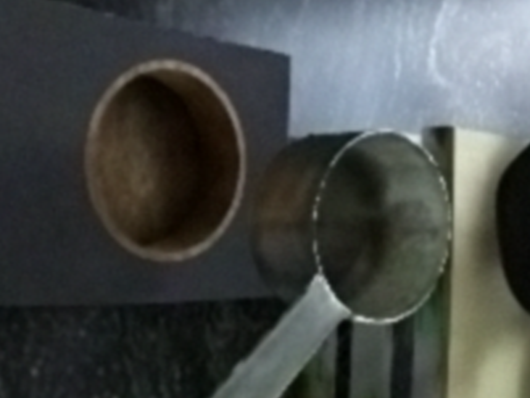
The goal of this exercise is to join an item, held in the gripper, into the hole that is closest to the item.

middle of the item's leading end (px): (314, 224)
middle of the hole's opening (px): (171, 160)
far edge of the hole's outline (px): (239, 165)
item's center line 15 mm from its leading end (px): (358, 225)
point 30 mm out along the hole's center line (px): (255, 160)
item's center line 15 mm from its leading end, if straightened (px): (364, 226)
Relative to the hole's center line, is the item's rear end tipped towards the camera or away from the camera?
towards
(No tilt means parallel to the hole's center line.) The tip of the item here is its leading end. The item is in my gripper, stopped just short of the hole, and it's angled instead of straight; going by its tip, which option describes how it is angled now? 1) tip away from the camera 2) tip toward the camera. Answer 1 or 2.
1
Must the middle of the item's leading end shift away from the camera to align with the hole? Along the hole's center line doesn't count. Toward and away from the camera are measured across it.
no
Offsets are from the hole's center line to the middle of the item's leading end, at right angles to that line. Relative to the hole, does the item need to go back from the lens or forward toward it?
Forward toward the lens, 19.8 mm.
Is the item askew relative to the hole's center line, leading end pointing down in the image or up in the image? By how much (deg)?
1° down
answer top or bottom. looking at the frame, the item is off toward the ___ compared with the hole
bottom
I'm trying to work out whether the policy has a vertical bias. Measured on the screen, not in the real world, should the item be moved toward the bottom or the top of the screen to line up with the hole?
Top
